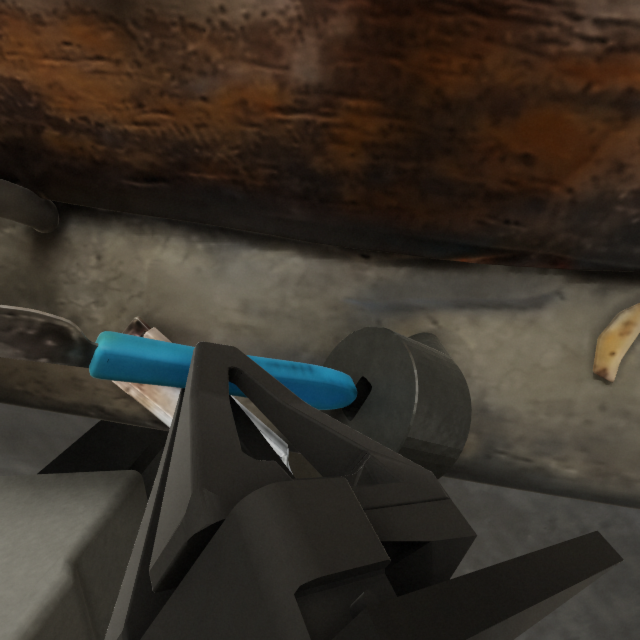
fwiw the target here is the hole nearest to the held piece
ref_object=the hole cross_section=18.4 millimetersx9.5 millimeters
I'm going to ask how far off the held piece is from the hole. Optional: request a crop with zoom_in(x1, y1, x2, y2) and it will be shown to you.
zoom_in(290, 300, 450, 460)
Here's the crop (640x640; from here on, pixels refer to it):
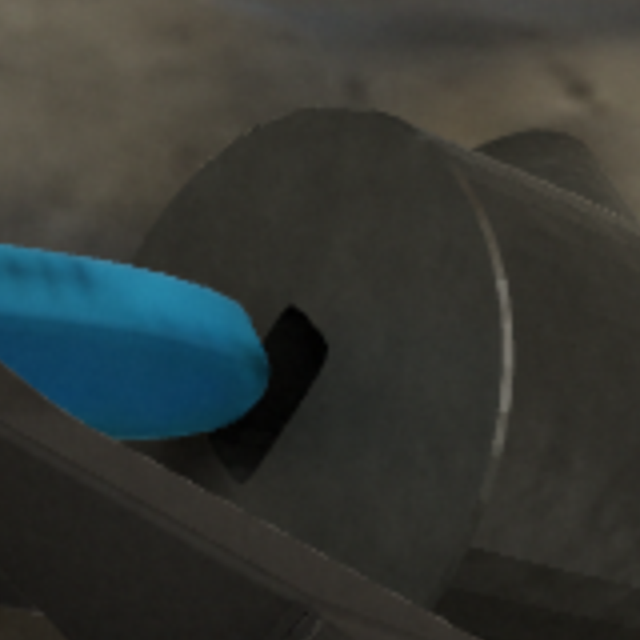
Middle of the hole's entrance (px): (266, 394)
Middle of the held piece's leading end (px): (247, 374)
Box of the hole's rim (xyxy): [209, 304, 327, 484]
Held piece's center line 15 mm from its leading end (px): (137, 357)
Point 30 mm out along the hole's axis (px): (37, 328)
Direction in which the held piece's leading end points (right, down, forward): [0.78, 0.21, 0.60]
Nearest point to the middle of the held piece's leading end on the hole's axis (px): (254, 390)
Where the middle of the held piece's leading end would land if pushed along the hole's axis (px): (260, 377)
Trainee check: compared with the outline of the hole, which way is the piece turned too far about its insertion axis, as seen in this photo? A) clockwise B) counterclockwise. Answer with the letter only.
A
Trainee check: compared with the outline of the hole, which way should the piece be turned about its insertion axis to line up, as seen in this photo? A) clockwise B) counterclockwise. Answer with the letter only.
B
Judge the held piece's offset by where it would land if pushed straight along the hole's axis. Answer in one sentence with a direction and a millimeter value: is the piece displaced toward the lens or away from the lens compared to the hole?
It is displaced 2 mm away from the lens.
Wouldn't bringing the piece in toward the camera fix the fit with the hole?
Yes
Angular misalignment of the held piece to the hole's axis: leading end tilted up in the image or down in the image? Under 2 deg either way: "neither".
Up
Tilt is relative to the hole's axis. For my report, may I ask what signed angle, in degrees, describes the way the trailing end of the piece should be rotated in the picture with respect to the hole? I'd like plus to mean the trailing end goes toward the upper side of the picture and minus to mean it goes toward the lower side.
+6°
